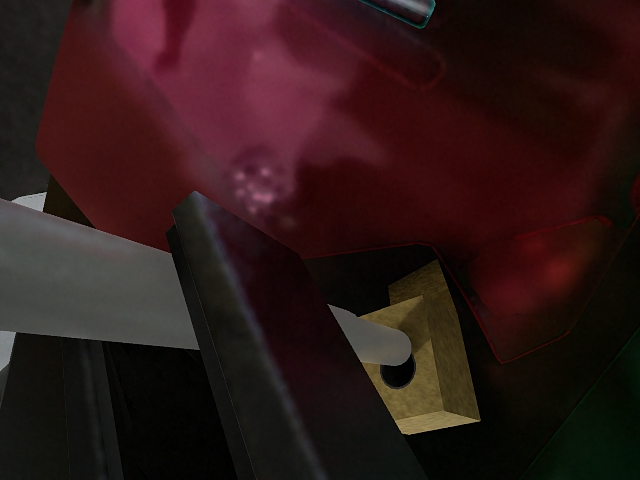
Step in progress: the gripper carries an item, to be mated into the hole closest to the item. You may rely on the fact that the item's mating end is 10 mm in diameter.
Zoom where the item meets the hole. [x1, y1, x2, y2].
[290, 260, 440, 410]
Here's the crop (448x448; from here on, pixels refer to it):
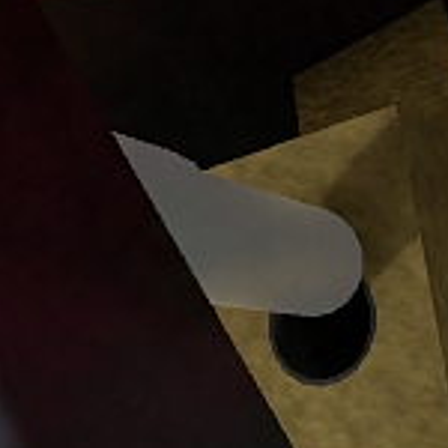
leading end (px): (314, 262)
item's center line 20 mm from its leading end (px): (236, 245)
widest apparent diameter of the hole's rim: 116 px
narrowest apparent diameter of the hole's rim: 96 px
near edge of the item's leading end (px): (364, 279)
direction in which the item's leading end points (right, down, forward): [0.45, 0.25, 0.86]
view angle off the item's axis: 19°
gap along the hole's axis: 1.2 mm
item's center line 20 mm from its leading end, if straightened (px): (190, 212)
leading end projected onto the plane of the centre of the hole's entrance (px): (321, 264)
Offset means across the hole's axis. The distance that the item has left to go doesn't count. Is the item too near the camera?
No
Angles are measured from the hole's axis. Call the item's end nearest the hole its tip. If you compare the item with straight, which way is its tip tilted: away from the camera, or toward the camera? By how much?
Away from the camera, 15 degrees
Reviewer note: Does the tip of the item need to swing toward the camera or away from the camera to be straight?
The tip needs to swing 15° toward the camera.
